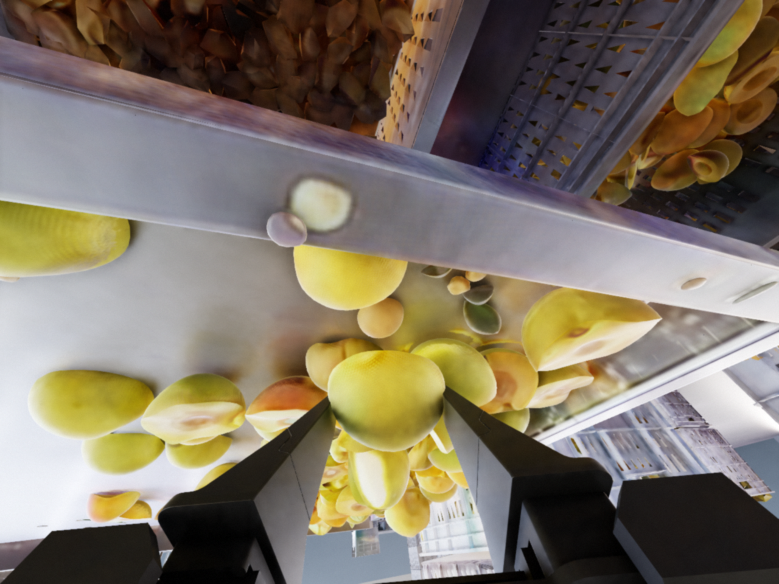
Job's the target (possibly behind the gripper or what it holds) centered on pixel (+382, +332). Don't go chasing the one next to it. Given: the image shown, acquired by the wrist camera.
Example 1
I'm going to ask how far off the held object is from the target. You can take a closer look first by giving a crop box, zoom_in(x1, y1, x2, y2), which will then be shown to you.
zoom_in(330, 280, 520, 470)
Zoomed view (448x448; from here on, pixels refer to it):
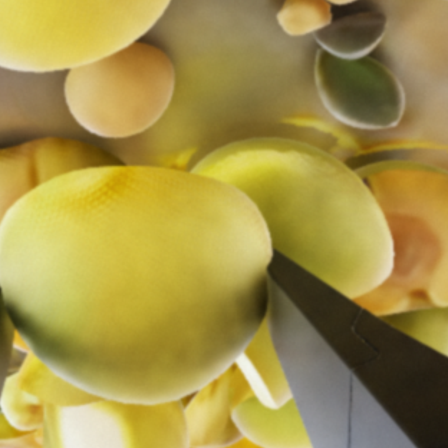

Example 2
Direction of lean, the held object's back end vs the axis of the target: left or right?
left

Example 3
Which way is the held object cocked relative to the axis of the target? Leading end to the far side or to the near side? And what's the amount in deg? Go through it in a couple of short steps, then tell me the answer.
If it were straight, the held object would be seen about 66° from end-on
It's seen about 50° from end-on
Its back end leans 66 - 50 = 16° to the near side, so its leading end points to the far side
So: 16 degrees to the far side

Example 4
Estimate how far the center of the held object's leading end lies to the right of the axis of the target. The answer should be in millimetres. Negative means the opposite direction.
-1.9

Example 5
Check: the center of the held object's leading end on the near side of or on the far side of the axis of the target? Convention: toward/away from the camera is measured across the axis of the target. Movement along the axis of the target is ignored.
far side
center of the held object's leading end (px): (132, 253)
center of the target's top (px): (124, 123)
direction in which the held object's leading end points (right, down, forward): [-0.05, -0.50, 0.86]
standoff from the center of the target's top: 32.8 mm
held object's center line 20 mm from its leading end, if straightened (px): (142, 342)
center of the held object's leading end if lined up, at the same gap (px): (138, 239)
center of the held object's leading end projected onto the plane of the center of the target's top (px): (119, 138)
